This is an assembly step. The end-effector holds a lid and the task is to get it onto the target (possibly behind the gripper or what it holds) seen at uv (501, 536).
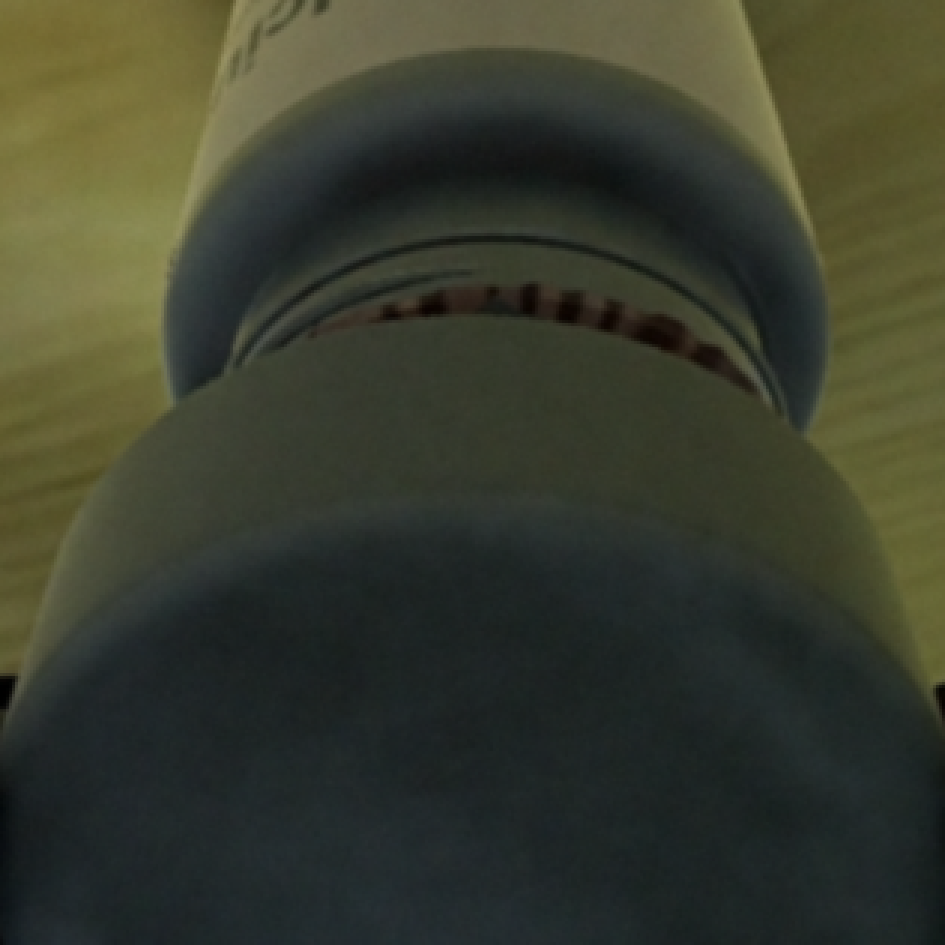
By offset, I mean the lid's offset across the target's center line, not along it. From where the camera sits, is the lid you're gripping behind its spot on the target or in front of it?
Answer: In front
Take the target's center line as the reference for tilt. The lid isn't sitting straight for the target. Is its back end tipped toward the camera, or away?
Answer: Toward
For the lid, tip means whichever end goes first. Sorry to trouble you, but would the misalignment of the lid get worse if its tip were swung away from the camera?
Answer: Yes
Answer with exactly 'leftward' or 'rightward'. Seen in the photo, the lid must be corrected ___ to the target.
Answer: rightward
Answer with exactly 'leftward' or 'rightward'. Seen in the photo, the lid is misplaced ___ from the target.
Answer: leftward
